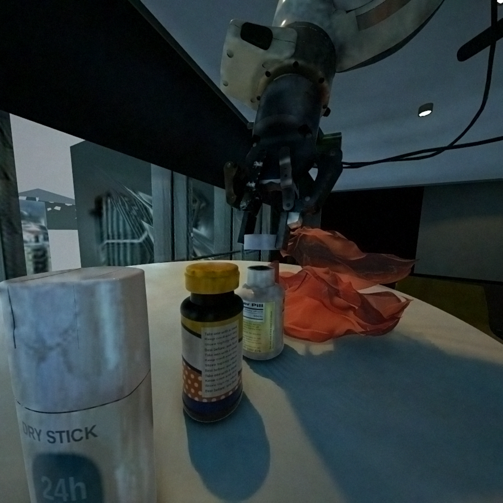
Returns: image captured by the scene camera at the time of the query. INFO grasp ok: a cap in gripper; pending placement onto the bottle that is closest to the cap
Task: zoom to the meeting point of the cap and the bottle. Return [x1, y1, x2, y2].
[220, 200, 320, 300]
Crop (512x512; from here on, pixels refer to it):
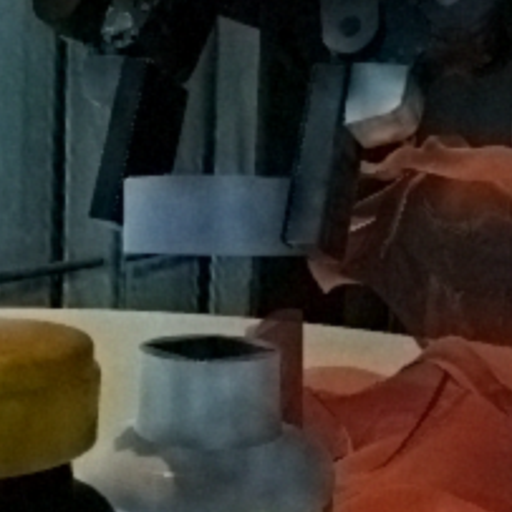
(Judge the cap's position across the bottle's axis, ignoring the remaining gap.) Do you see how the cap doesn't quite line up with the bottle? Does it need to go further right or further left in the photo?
It needs to go further left.
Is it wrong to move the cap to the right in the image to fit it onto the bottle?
Yes
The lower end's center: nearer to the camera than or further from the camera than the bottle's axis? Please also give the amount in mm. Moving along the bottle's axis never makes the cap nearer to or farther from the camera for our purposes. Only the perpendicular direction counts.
Unclear from this view: probably between 11.0 mm nearer and 2.0 mm further. A closer look or another angle would help.
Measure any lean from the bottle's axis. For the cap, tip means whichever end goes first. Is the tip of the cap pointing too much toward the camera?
Yes
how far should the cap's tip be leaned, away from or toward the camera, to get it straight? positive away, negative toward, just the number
+4.3°
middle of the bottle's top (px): (209, 347)
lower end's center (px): (215, 252)
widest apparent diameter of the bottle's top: 141 px
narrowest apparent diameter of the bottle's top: 28 px
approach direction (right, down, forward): [-0.01, 0.99, 0.11]
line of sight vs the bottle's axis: 78.6 degrees
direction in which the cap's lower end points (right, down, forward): [-0.01, 1.00, 0.04]
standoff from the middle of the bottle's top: 21.2 mm
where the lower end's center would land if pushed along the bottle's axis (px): (213, 349)
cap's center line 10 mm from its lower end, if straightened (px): (216, 206)
